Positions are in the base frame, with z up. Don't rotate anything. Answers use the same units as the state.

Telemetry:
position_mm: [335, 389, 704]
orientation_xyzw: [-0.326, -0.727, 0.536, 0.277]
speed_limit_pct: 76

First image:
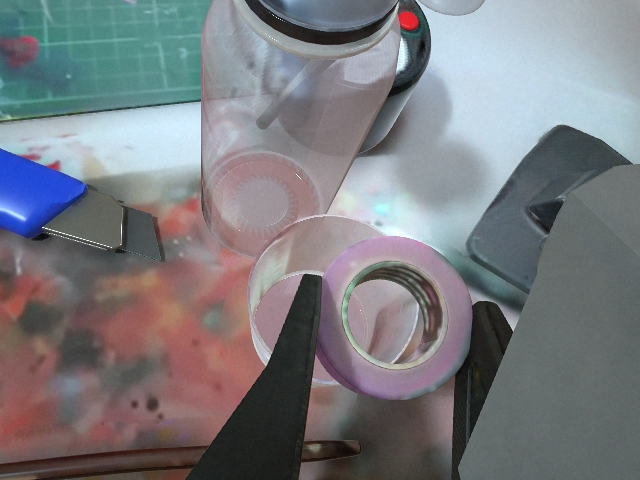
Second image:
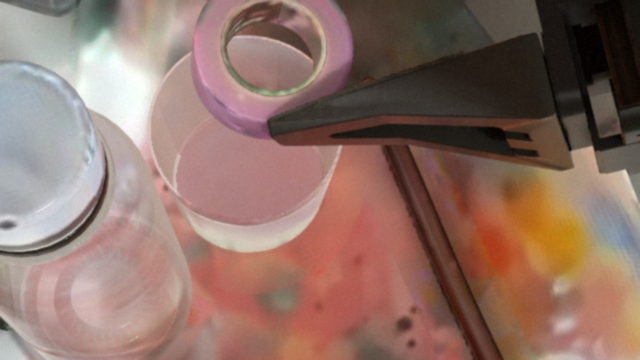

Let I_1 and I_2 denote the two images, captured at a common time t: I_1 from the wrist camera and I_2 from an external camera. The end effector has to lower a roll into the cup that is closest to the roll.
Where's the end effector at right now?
[335, 389, 704]
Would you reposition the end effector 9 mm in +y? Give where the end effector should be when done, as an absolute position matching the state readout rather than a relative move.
[335, 398, 704]
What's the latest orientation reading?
[-0.326, -0.727, 0.536, 0.277]
